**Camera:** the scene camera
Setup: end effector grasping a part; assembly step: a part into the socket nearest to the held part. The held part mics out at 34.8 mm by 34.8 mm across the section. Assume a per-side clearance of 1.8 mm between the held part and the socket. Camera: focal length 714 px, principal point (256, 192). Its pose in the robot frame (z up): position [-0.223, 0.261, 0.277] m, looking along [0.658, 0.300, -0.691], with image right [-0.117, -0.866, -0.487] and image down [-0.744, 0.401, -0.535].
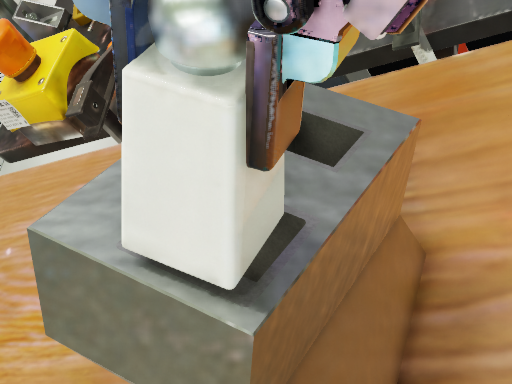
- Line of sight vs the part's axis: 45°

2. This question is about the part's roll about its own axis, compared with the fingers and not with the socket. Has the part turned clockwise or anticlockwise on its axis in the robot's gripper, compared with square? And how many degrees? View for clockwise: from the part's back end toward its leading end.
Clockwise, 1°
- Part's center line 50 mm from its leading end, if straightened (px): (208, 72)
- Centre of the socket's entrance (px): (221, 232)
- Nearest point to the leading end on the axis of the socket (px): (222, 217)

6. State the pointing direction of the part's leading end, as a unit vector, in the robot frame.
[-0.11, 0.54, -0.83]
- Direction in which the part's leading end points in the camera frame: [-0.05, 0.75, 0.66]

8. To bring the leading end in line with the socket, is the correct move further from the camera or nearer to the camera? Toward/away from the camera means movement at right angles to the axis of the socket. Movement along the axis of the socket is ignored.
Further

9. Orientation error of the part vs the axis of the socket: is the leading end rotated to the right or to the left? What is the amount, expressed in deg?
Right, 1°

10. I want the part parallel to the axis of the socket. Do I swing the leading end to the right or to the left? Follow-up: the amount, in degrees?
Left, 1°

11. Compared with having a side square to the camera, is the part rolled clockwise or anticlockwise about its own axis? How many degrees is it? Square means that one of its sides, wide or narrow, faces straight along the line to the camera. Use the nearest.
Clockwise, 28°

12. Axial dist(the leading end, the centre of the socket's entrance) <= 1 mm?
No

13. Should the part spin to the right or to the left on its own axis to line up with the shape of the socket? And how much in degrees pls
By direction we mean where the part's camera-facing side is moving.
Left, 5°

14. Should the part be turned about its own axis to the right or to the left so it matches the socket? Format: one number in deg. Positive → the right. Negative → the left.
-5

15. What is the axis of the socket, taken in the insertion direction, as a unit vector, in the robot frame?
[-0.19, 0.55, -0.81]

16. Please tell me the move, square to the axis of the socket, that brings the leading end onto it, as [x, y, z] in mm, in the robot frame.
[5.1, -3.8, -3.8]
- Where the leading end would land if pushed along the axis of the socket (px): (205, 244)
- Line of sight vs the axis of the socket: 50°

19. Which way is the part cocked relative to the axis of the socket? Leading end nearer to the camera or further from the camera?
Further

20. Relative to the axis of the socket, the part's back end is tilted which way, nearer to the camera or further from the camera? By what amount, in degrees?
Nearer, 4°
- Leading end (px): (205, 229)
